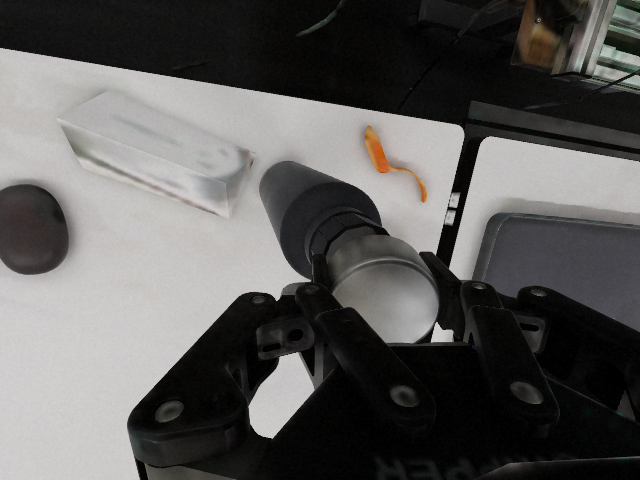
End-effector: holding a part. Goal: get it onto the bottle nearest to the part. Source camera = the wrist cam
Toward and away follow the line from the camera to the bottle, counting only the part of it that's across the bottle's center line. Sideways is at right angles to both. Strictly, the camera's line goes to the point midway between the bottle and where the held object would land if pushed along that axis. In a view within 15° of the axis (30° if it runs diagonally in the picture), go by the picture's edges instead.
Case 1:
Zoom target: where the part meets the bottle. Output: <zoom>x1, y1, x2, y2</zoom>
<zoom>300, 190, 480, 370</zoom>
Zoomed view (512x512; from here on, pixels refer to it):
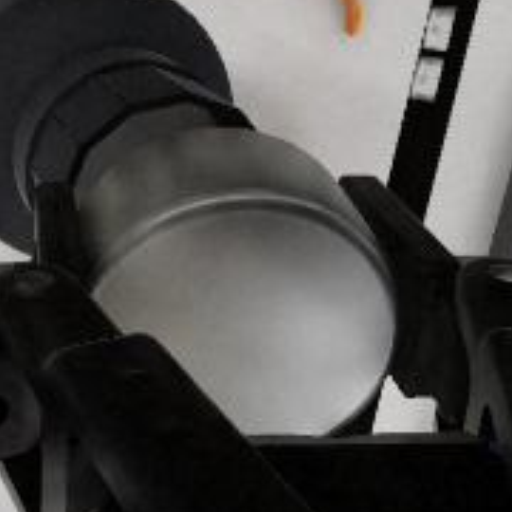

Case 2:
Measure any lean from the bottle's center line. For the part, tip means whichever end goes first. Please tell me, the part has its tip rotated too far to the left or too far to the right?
Too far to the right.

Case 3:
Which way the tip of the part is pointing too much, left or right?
It points too much to the right.

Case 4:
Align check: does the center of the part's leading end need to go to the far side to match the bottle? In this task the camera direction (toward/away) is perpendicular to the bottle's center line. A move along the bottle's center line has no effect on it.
no

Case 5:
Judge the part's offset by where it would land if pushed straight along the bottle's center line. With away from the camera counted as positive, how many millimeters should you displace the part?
-3 mm

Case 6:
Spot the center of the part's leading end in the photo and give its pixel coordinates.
[210, 261]

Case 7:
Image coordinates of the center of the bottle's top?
[171, 206]

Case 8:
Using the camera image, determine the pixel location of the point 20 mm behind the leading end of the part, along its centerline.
[231, 328]

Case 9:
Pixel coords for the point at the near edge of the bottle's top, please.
[95, 129]

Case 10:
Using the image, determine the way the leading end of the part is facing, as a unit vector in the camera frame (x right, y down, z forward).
[-0.01, -0.39, 0.92]

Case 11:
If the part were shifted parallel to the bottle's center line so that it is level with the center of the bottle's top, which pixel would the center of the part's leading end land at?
[175, 224]

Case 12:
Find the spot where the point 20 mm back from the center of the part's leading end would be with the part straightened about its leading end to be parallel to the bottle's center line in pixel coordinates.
[262, 315]
